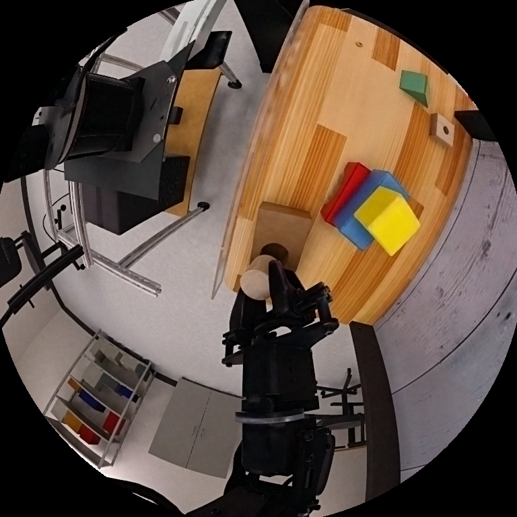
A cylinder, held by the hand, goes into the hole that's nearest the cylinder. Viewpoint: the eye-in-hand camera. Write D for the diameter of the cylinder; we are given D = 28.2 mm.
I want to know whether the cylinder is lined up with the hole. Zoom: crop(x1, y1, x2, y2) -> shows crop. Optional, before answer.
crop(220, 230, 320, 330)
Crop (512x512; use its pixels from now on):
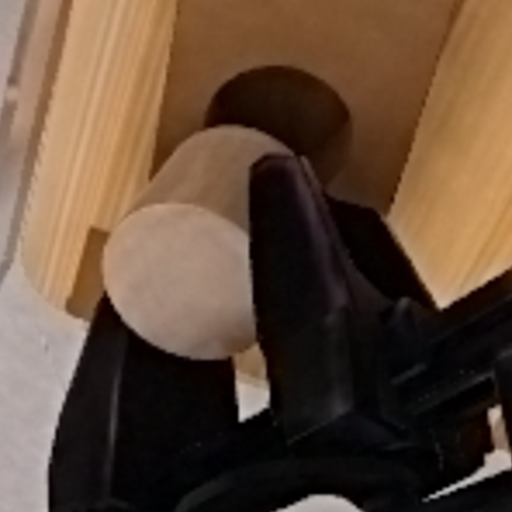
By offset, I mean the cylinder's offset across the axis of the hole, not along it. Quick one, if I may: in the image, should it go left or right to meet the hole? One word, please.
right
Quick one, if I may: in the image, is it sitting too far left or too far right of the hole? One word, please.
left
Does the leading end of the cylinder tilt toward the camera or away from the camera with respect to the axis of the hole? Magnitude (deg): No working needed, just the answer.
away, 4°
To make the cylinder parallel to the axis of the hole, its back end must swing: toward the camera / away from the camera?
away
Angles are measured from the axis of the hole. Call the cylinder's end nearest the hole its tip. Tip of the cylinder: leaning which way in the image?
Right
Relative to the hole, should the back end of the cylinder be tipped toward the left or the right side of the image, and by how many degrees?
Toward the right side, 9 degrees
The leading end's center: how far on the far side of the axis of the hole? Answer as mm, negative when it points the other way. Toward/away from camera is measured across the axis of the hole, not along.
4.8
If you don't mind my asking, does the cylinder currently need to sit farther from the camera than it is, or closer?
closer
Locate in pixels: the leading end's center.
(239, 197)
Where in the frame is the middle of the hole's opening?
(277, 134)
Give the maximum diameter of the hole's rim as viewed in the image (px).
151 px
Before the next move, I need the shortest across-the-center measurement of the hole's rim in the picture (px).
131 px
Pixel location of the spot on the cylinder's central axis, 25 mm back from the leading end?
(196, 269)
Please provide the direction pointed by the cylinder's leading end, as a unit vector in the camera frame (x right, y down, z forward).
[0.30, -0.40, 0.86]
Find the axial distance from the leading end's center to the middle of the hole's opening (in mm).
16.7 mm
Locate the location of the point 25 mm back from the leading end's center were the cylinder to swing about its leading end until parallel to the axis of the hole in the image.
(219, 284)
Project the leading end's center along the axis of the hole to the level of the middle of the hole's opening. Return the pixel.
(249, 150)
